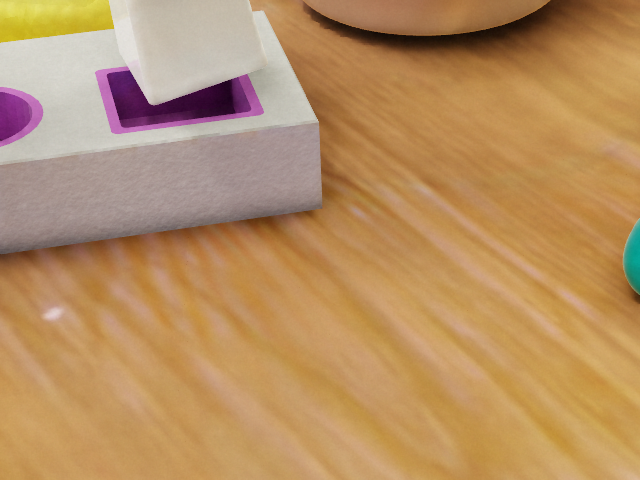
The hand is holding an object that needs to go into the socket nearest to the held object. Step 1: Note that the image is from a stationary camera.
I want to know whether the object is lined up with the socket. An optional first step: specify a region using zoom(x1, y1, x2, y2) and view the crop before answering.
zoom(0, 0, 350, 350)
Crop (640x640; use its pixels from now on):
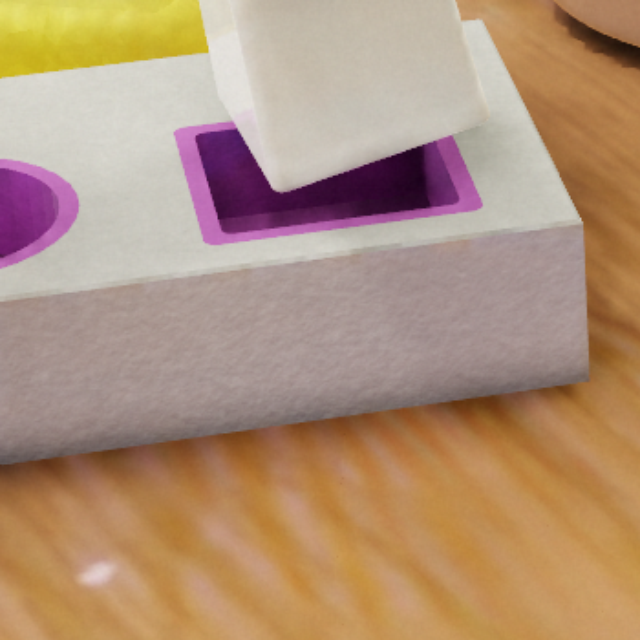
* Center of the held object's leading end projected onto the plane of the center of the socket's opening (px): (356, 154)
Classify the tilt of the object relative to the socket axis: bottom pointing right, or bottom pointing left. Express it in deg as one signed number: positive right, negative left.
8.7
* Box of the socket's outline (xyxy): [193, 105, 462, 235]
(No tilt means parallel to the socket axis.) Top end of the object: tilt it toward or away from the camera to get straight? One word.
away
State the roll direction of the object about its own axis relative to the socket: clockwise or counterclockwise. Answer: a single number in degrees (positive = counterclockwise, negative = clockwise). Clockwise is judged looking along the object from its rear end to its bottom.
6.8
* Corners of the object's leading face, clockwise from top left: (217, 96), (424, 26), (494, 122), (276, 198)
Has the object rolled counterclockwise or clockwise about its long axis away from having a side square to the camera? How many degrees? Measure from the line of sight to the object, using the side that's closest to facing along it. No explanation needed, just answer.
9.5° counterclockwise
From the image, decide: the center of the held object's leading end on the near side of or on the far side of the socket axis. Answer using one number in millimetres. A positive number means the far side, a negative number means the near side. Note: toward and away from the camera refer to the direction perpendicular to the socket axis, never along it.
4.0
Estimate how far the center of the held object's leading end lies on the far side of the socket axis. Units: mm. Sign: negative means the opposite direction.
4.0
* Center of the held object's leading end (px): (353, 109)
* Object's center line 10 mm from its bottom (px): (338, 53)
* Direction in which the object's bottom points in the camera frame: [0.18, 0.79, 0.59]
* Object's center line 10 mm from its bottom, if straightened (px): (348, 49)
